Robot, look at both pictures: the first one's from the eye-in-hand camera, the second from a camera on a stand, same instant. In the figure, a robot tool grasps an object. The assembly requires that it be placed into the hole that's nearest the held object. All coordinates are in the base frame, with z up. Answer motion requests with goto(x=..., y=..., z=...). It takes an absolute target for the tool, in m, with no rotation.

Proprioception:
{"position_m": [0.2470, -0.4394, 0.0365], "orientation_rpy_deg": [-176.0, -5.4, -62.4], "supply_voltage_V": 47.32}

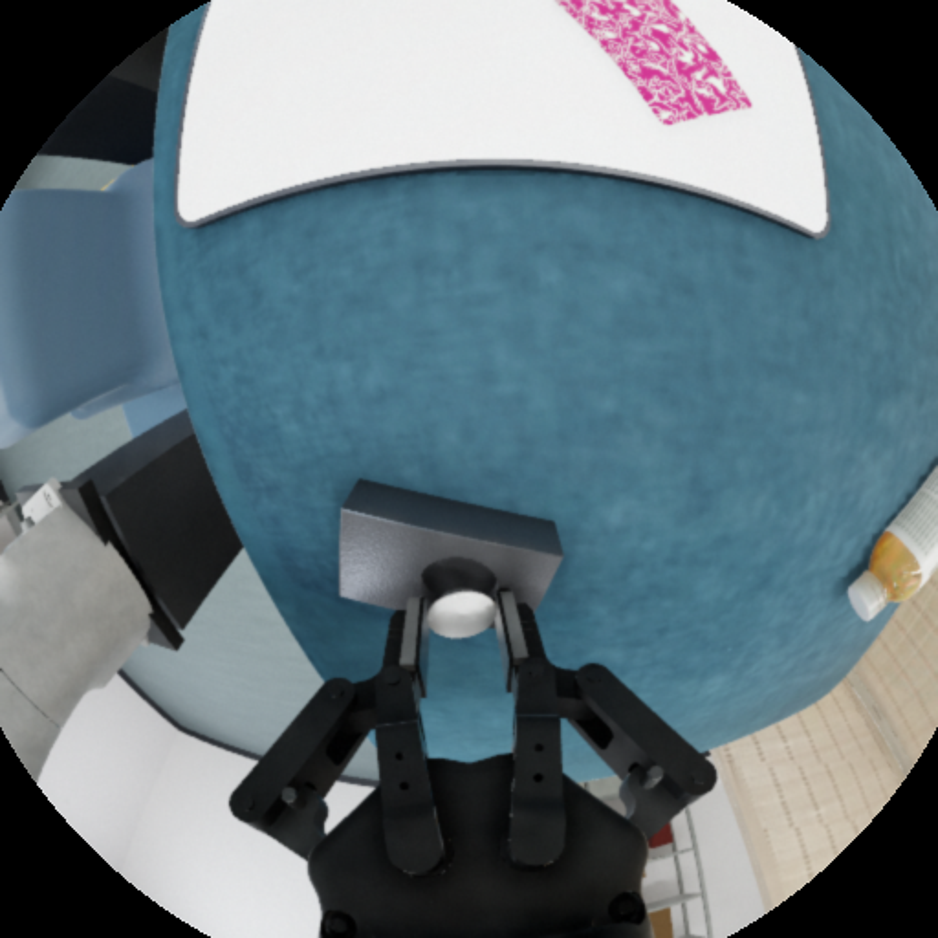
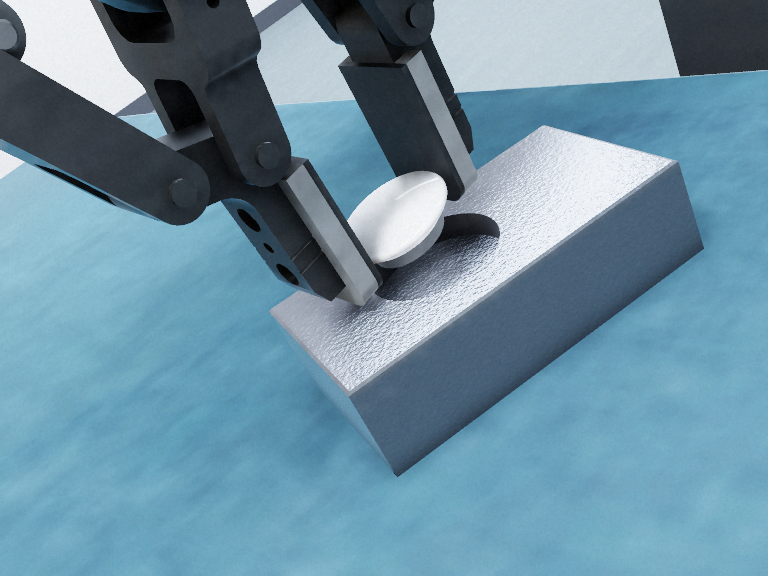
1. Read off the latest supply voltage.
47.32 V
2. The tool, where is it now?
[0.2470, -0.4394, 0.0365]
